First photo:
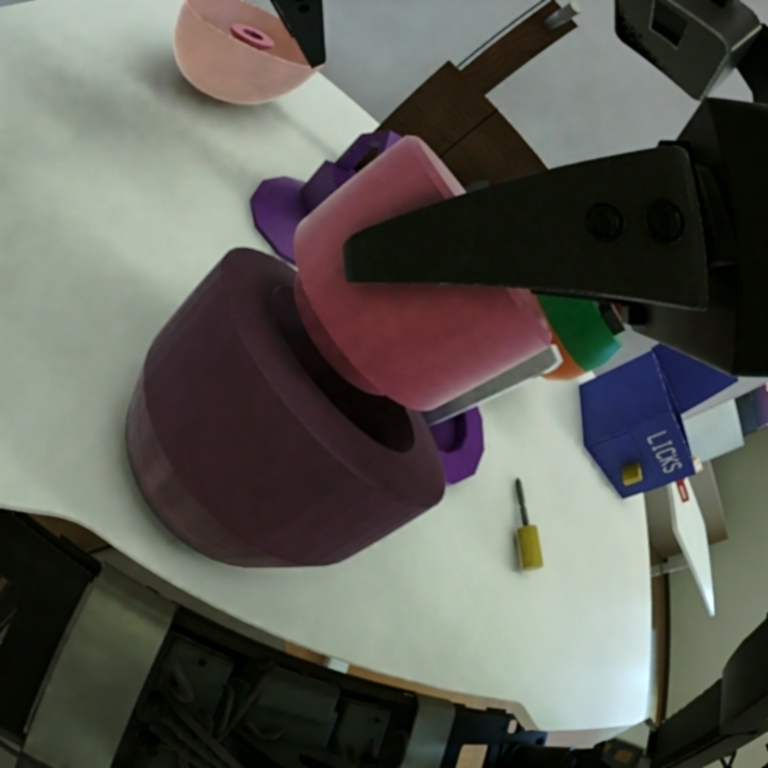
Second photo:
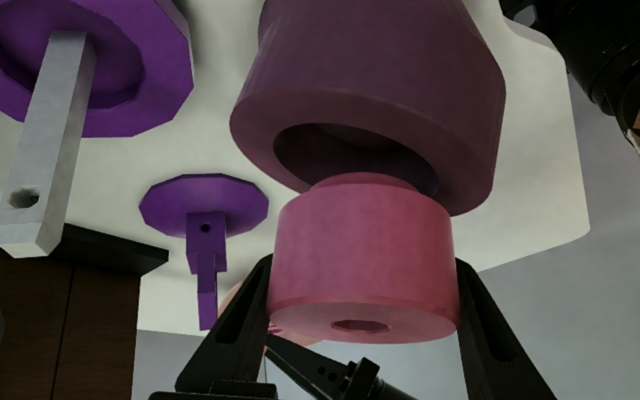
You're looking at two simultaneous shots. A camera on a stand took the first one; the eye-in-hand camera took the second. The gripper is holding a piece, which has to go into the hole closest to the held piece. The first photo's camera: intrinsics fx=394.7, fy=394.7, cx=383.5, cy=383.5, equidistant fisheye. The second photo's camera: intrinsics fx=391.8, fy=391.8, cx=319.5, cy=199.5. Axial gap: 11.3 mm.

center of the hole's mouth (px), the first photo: x=348, y=364
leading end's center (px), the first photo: x=351, y=326
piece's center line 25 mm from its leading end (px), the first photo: x=408, y=286
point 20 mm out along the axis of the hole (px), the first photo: x=390, y=330
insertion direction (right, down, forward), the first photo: [-0.76, 0.60, 0.24]
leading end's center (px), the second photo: x=363, y=203
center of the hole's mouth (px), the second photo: x=352, y=171
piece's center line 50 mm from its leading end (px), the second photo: x=360, y=311
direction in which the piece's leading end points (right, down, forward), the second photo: [0.07, -0.87, 0.49]
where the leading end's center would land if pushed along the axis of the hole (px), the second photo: x=369, y=181
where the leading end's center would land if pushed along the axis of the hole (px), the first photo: x=327, y=346
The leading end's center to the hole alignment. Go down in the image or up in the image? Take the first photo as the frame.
down
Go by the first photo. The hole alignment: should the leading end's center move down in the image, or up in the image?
down
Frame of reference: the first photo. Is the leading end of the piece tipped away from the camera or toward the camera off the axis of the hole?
away
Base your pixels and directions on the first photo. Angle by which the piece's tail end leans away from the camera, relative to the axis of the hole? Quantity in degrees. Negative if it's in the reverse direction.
-15
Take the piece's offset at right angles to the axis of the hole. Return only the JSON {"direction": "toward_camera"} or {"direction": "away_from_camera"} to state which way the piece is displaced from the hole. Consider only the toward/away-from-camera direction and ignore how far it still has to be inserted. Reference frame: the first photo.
{"direction": "toward_camera"}
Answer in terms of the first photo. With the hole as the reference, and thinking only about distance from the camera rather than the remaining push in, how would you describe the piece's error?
Closer to the camera than the target
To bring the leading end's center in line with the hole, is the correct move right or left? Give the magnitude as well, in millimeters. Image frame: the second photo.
left, 8.6 mm
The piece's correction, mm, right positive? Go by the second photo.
-8.6 mm
